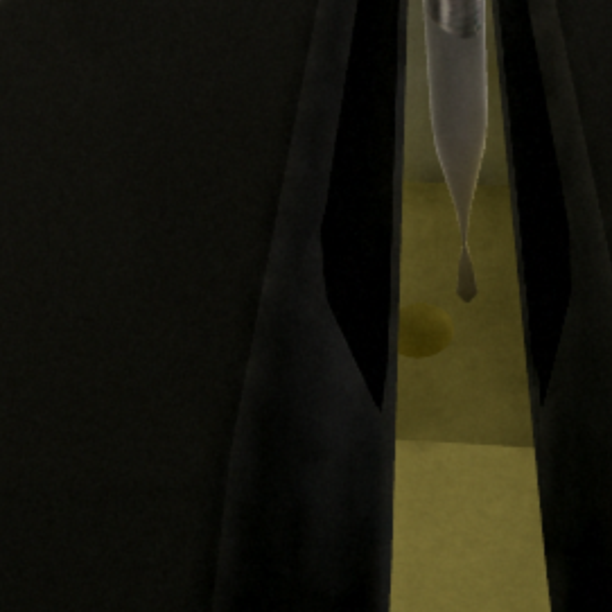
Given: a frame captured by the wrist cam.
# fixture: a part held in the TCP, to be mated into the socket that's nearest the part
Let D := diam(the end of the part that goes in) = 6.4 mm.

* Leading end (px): (467, 300)
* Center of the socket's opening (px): (419, 330)
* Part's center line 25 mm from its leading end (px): (461, 178)
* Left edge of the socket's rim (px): (385, 331)
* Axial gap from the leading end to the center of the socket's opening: 2 mm
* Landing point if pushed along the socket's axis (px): (467, 311)
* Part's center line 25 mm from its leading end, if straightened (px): (462, 156)
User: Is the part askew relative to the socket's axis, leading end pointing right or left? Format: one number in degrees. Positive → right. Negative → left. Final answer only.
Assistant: 0.6
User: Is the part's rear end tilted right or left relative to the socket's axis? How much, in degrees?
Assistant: 0.6° left
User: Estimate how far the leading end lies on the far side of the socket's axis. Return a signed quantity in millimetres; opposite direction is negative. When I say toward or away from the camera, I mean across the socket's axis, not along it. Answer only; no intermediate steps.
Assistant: 3
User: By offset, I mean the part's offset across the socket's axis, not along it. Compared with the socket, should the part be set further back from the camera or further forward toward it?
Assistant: Further forward
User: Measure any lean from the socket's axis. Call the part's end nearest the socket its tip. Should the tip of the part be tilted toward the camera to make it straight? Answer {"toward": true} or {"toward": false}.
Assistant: {"toward": true}
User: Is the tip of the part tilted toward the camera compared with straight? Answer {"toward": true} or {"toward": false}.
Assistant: {"toward": false}
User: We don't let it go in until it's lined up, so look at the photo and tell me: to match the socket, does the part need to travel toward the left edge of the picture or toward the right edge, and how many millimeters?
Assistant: Toward the left edge, 6 mm
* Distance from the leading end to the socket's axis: 7 mm
